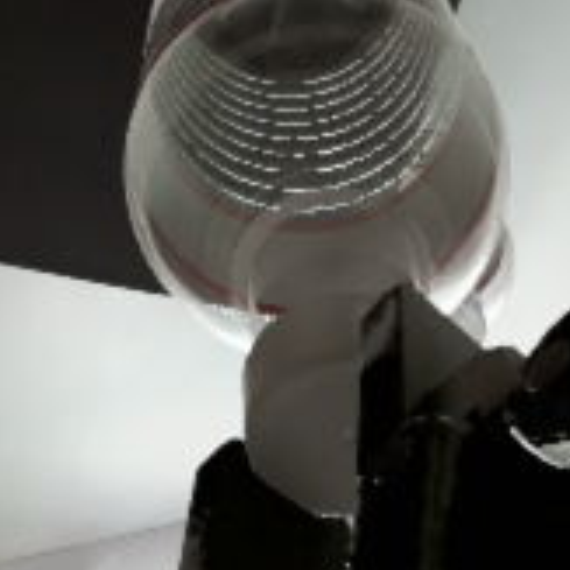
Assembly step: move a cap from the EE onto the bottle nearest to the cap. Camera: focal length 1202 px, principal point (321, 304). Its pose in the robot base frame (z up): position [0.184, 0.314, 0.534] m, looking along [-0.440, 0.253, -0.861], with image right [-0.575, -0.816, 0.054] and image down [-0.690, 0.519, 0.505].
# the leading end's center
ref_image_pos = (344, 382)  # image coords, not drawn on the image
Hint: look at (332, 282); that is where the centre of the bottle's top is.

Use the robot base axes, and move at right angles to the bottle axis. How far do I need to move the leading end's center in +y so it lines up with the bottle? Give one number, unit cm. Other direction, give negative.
-0.36

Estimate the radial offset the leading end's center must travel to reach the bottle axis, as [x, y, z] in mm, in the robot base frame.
[6.2, -3.6, 0.0]

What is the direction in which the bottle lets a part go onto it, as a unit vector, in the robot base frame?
[0.00, 0.00, -1.00]

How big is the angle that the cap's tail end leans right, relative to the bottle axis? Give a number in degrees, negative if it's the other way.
0

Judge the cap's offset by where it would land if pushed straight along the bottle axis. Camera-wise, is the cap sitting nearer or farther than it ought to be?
farther

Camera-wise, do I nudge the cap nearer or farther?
nearer

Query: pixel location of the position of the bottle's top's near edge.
(321, 190)

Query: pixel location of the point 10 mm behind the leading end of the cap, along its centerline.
(349, 425)

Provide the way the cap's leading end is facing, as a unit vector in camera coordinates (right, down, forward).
[-0.05, -0.50, 0.87]

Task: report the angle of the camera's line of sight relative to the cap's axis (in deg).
34°

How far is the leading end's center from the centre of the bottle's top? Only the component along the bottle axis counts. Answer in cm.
1.49 cm

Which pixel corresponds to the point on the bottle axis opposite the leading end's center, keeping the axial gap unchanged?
(339, 337)

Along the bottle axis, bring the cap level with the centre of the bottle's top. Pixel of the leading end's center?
(336, 324)

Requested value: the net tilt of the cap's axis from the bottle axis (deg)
1°
